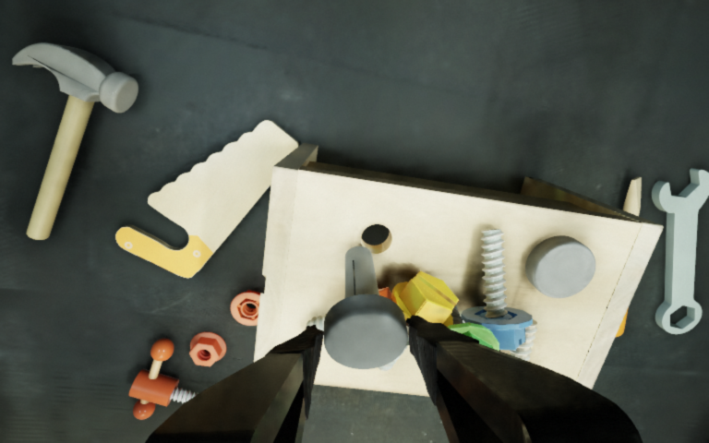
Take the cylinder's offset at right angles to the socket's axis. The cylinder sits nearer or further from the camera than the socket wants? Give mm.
Further, 5.8 mm.

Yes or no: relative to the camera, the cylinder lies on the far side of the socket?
Yes

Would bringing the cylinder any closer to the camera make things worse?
No

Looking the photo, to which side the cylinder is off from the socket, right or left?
Left

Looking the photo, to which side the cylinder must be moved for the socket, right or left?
Right

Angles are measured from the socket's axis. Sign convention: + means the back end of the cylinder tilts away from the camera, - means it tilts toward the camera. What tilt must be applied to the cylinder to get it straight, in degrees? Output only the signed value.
-13

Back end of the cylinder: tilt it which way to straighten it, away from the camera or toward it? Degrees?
Toward the camera, 13°

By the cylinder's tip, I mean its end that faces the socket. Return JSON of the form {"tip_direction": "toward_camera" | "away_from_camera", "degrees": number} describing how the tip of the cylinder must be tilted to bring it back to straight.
{"tip_direction": "away_from_camera", "degrees": 13}
